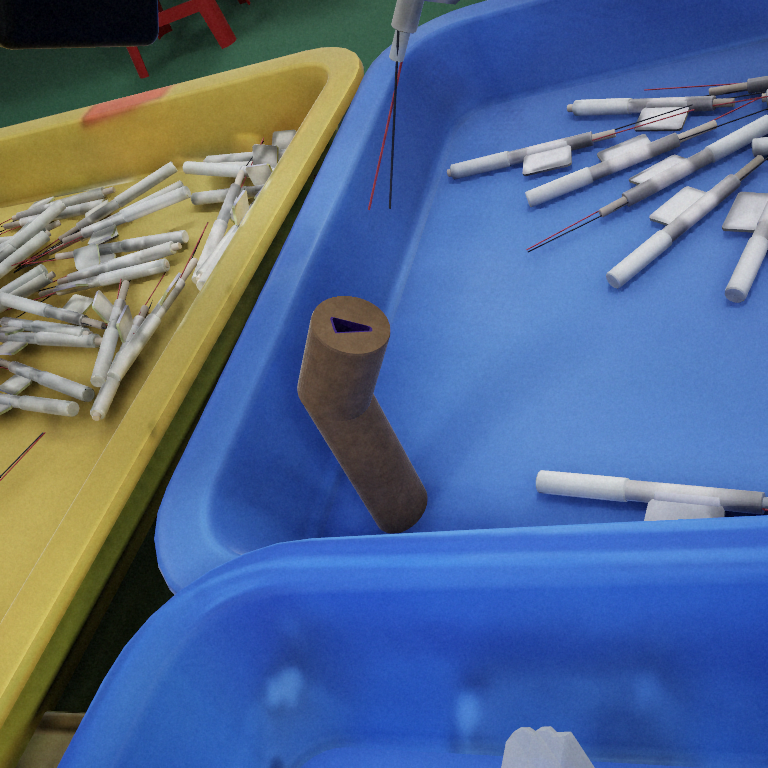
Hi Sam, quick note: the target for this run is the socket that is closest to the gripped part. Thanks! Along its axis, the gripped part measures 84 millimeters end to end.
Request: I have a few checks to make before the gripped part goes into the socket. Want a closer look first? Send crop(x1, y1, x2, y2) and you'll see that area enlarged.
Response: crop(170, 0, 610, 440)
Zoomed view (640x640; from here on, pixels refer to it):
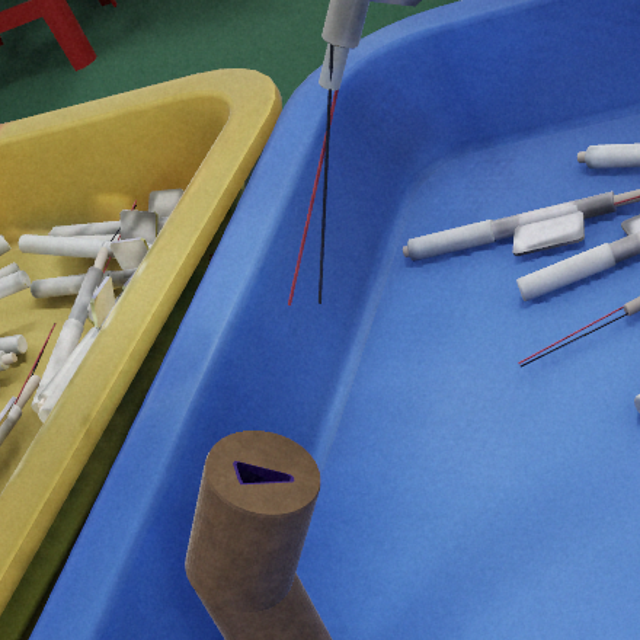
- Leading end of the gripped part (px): x=304, y=305
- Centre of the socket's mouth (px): x=263, y=471
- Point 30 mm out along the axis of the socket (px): x=305, y=299
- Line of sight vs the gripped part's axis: 65°
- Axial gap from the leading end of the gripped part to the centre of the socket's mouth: 27 mm
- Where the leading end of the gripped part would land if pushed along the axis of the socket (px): x=267, y=456
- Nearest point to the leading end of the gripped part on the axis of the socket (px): x=300, y=320
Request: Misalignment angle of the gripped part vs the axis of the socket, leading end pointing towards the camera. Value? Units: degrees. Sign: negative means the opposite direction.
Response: 13
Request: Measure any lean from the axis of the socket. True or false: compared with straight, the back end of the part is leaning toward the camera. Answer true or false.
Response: false
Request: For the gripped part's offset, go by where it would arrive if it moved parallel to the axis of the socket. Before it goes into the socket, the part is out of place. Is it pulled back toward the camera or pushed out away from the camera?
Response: Pushed out
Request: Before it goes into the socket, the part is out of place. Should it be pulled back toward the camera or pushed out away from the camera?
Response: Pulled back
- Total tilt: 13°
